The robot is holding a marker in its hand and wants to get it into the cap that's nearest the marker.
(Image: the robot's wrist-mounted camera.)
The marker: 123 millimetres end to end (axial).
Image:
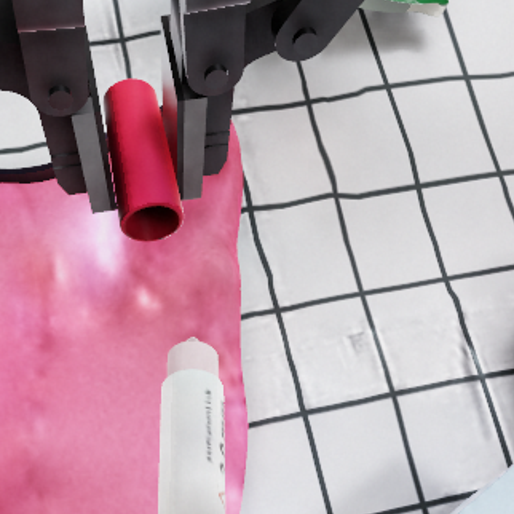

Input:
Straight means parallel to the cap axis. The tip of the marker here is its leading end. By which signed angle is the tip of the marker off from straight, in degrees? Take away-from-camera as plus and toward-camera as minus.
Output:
+16°

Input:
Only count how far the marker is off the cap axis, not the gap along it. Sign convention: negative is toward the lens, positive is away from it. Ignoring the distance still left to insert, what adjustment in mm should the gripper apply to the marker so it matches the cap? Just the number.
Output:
-5.3

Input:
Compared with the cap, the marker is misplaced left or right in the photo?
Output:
Right

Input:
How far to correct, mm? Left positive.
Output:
4.7 mm

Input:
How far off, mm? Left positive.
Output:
-4.7 mm

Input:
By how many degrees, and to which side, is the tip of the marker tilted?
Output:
9° to the right

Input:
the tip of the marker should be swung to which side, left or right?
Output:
left

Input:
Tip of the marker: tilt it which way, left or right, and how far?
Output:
9° to the left
